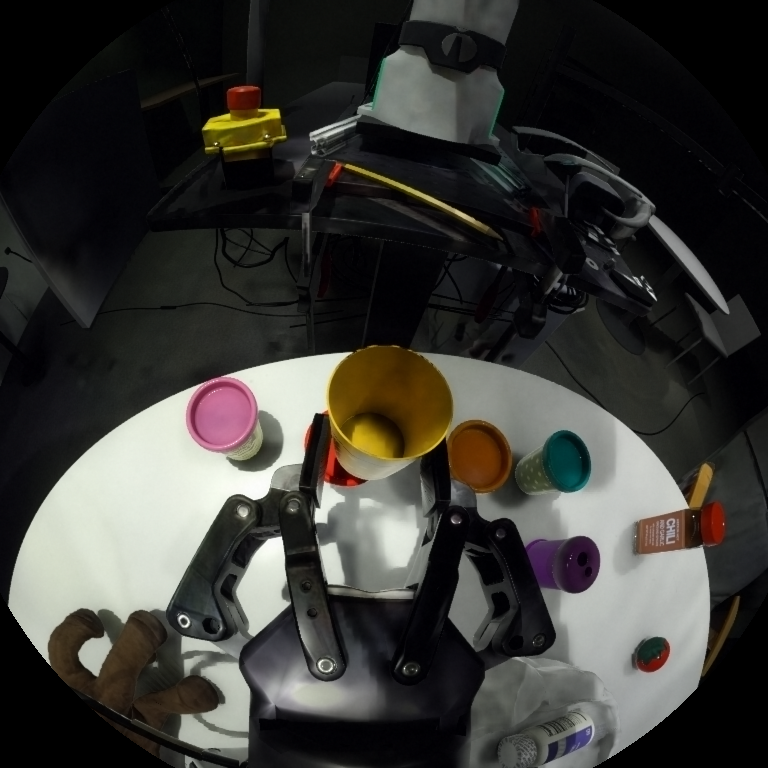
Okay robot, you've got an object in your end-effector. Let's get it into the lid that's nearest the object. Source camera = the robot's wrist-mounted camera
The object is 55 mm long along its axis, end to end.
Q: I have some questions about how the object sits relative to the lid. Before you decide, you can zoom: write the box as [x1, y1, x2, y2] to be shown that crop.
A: [240, 360, 440, 560]
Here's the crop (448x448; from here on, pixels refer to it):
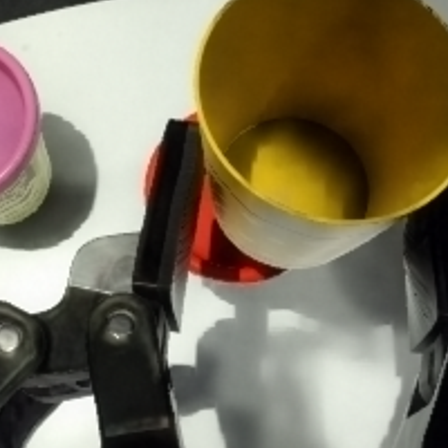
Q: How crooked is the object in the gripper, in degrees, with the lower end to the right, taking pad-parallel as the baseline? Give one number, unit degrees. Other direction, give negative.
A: -4
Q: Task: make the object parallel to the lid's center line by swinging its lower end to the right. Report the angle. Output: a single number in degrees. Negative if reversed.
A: 1
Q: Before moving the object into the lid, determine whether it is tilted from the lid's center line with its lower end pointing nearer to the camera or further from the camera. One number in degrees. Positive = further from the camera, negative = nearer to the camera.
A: -3
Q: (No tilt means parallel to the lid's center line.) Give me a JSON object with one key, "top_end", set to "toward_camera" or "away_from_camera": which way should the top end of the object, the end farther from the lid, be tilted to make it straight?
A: {"top_end": "toward_camera"}
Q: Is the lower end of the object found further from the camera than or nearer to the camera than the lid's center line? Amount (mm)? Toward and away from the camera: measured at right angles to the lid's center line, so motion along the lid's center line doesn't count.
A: 4 mm nearer
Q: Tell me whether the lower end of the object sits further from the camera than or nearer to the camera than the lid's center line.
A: Nearer
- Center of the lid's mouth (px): (239, 189)
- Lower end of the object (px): (291, 191)
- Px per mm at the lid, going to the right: 3.7
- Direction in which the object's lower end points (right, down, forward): [-0.19, 0.49, 0.85]
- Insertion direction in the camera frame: [-0.17, 0.46, 0.87]
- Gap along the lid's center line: 26 mm
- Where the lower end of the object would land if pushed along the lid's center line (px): (279, 217)
